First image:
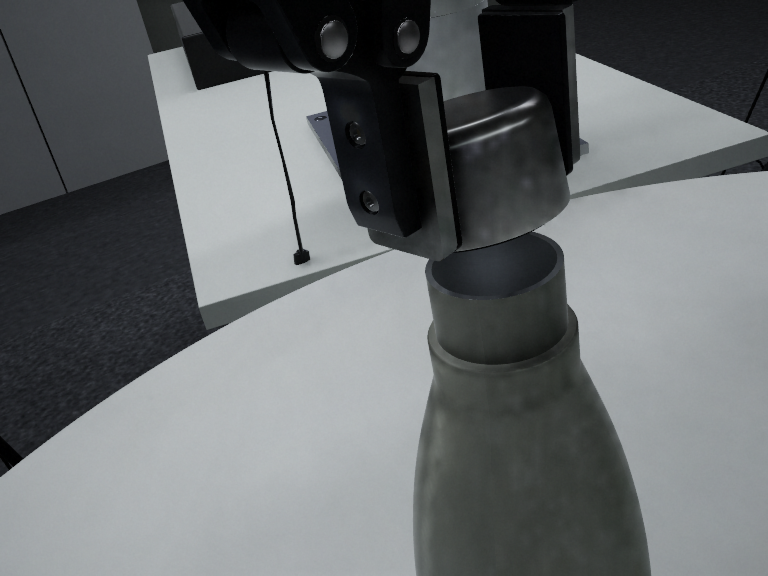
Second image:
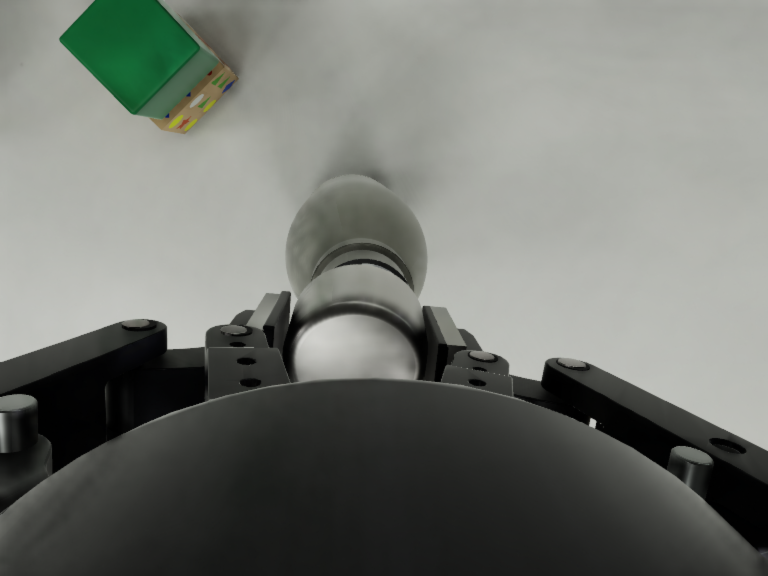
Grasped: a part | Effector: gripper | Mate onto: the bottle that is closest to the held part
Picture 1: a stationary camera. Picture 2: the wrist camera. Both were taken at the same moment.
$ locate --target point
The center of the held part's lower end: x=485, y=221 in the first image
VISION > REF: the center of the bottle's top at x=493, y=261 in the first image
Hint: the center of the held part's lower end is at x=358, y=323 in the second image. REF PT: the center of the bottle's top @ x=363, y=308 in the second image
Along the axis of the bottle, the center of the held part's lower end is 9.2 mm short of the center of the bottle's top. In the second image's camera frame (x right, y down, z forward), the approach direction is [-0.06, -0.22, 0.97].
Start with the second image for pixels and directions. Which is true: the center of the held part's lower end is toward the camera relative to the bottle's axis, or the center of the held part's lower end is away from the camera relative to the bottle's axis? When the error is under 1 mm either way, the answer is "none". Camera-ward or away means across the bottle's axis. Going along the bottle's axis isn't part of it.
Away

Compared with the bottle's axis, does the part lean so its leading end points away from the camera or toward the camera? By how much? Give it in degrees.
Toward, 10°

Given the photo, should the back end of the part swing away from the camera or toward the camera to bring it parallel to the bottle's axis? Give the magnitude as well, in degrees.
Toward, 10°

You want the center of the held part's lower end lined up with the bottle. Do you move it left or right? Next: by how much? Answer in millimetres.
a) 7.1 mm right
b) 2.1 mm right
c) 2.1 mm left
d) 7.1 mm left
b

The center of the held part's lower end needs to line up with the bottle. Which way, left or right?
Right
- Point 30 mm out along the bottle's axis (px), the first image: x=478, y=140
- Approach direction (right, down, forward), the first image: [0.17, 0.85, 0.50]
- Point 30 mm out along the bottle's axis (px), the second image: x=367, y=337
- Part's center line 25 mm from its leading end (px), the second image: x=356, y=366
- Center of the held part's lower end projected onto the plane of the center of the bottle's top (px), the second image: x=357, y=315
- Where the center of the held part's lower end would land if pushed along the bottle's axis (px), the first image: x=489, y=256
